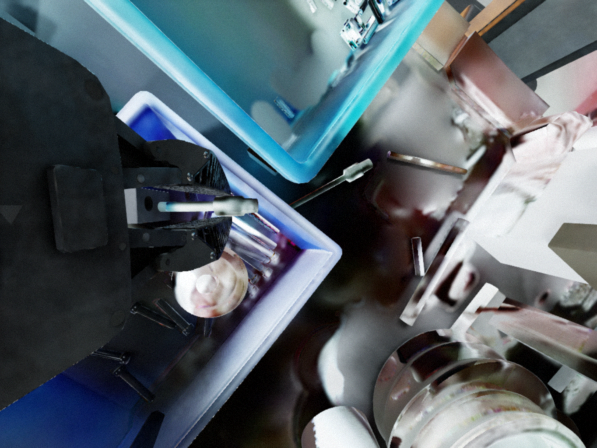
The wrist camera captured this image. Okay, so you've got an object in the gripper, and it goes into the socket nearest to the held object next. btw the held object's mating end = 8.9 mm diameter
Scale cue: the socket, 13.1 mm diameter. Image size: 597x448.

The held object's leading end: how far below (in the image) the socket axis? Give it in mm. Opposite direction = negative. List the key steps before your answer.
Leading end at (161, 206), socket at (148, 203)
Gap along the axis ≈ 4.8 mm
Pushed straight in, it lands at (155, 206)
Its miss has a component of 3.1 px toward the bottom of the picture
Scale that way ≈ 1.14 px/mm
Offset = 3.1 / 1.14 = 2.7 mm
So: 2.7
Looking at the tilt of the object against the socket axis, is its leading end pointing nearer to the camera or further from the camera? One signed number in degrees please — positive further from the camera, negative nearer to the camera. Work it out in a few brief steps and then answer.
If it were straight, the object would be seen about 65° from end-on
It's seen about 55° from end-on
Its back end leans 65 - 55 = 10° nearer to the camera, so its leading end points further from the camera
So: 10
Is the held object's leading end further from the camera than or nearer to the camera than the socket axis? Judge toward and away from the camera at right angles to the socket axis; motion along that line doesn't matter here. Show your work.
Leading end at (161, 206), socket at (148, 203)
Gap along the axis ≈ 4.8 mm
Pushed straight in, it lands at (155, 206)
Its miss has a component of 6.5 px further from the camera
Scale that way ≈ 0.61 px/mm
Offset = 6.5 / 0.61 = 10.7 mm
So: Further
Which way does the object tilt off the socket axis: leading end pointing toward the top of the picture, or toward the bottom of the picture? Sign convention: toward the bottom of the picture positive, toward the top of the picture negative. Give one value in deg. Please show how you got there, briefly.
Leading end at (161, 206)
50 mm back along its center line: (214, 206)
If it were straight, that would be at (218, 206)
The difference has a component of 0.8 px toward the top of the picture
At about 1.1 px/mm, that's 0.8 / 1.1 = 0.7 mm
Its back end leans asin(0.7 / 50) = 1° that way, so its leading end points toward the bottom of the picture
So: 1
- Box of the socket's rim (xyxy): [144, 195, 152, 211]
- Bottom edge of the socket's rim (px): (149, 211)
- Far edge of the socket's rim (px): (152, 203)
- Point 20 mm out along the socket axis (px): (173, 203)
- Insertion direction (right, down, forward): [-0.99, 0.01, -0.12]
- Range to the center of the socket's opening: 22.7 cm
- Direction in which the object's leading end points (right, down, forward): [-1.00, 0.01, 0.06]
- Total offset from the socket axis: 11.0 mm
